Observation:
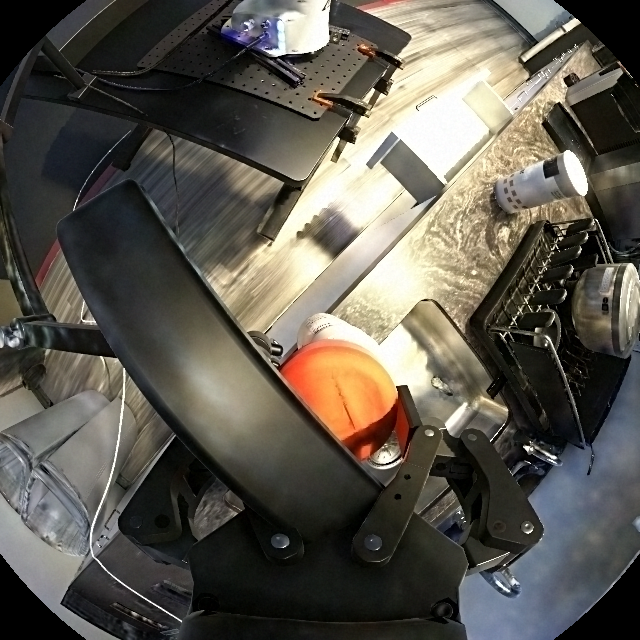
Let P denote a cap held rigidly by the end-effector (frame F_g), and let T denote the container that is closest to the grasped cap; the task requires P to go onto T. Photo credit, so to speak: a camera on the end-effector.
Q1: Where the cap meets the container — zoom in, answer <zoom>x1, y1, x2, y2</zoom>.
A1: <zoom>230, 270, 450, 490</zoom>
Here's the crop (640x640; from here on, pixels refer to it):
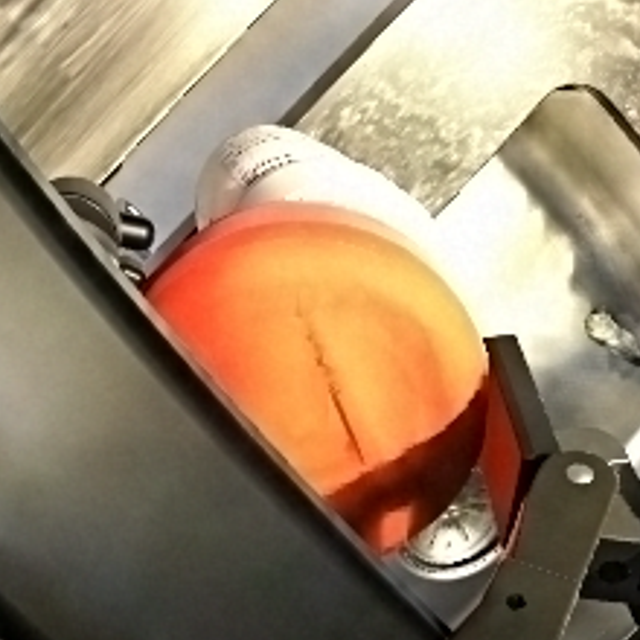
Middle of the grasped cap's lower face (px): (301, 360)
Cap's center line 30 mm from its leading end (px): (298, 418)
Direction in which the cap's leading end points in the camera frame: [0.07, -0.10, 0.99]
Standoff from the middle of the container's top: 56.3 mm
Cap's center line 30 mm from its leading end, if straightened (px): (333, 418)
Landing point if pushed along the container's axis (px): (262, 288)

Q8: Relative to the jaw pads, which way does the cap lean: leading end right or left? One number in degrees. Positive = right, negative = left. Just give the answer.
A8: 0.8

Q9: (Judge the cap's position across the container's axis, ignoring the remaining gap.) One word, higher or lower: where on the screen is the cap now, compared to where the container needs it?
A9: higher

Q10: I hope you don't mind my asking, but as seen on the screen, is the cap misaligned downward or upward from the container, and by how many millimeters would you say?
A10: Upward, 1.5 mm

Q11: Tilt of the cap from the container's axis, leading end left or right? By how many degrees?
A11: Right, 12.4°

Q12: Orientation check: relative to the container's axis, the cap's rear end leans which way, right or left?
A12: Left
